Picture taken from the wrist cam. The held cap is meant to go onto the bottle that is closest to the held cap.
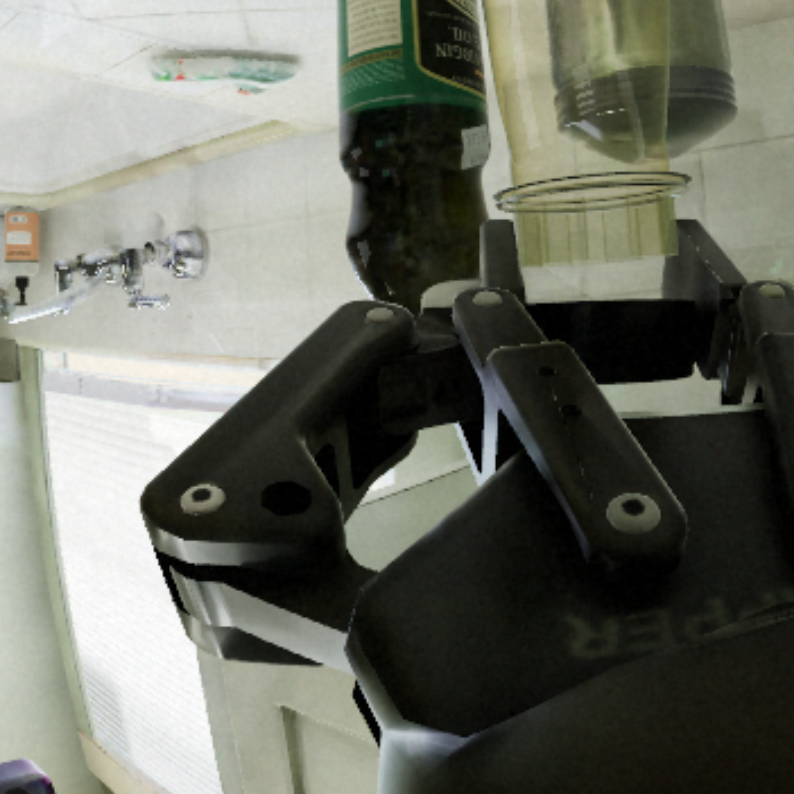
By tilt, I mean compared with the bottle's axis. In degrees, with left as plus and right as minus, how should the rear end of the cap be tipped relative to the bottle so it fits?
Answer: -2.9°

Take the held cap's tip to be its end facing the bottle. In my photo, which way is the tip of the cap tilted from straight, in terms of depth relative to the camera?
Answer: Away from the camera

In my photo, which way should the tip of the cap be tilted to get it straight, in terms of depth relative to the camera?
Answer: Toward the camera

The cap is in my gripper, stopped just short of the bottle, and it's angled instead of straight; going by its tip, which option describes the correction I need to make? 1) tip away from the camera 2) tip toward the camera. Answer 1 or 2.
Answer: 2
